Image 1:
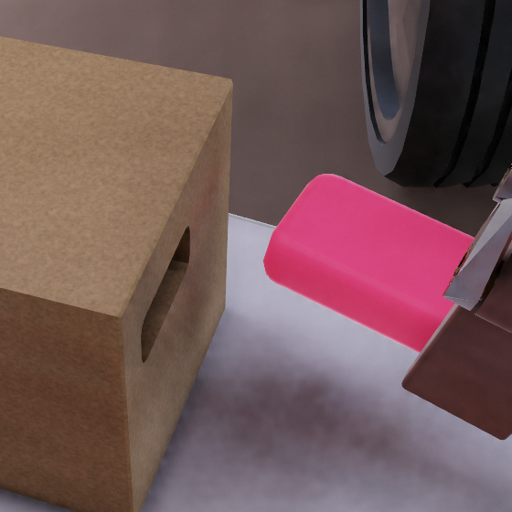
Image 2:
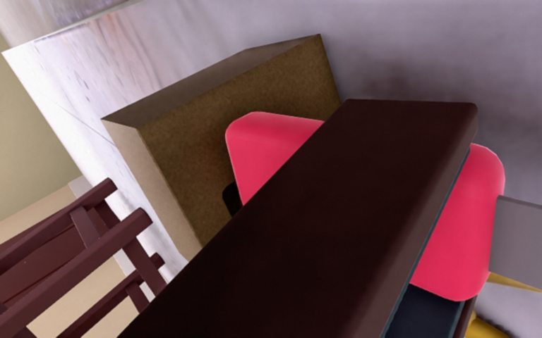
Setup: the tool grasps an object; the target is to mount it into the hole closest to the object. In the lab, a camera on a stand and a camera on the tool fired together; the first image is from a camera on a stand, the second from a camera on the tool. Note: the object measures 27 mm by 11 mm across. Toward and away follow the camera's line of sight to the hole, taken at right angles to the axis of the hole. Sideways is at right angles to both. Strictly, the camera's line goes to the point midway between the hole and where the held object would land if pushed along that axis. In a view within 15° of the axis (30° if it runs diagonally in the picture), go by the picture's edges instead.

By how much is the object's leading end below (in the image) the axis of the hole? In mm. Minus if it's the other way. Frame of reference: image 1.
-19
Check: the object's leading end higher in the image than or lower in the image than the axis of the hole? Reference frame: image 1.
higher
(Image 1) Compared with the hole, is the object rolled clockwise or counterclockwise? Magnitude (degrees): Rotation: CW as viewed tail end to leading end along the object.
6° clockwise
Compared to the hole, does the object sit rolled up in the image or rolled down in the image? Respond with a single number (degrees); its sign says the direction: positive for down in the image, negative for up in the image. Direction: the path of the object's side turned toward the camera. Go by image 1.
-6
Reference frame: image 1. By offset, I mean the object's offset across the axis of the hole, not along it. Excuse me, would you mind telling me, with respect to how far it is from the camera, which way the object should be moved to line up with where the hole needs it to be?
Nearer the camera
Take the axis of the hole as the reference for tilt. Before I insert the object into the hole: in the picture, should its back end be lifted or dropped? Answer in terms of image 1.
Lifted
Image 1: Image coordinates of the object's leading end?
(286, 218)
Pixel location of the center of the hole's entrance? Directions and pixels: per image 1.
(166, 293)
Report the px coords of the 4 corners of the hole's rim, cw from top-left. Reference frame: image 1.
(189, 219), (189, 263), (142, 369), (140, 326)
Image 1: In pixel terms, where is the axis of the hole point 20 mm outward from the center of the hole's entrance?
(268, 318)
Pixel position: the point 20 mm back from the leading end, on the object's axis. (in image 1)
(380, 262)
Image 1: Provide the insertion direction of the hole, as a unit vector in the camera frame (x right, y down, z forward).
[-0.92, -0.24, 0.30]
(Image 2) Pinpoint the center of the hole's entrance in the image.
(252, 217)
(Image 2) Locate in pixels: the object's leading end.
(245, 162)
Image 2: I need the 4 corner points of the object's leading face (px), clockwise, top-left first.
(219, 127), (249, 111), (267, 192), (241, 210)
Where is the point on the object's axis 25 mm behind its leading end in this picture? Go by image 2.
(323, 185)
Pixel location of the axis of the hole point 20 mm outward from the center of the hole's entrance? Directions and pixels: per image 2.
(289, 236)
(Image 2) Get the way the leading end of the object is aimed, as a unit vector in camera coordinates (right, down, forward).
[-0.71, -0.21, 0.67]
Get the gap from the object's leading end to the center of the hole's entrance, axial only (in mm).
16
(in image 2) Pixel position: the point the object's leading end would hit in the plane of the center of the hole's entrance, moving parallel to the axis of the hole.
(217, 154)
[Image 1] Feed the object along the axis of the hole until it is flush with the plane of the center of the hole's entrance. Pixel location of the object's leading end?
(205, 201)
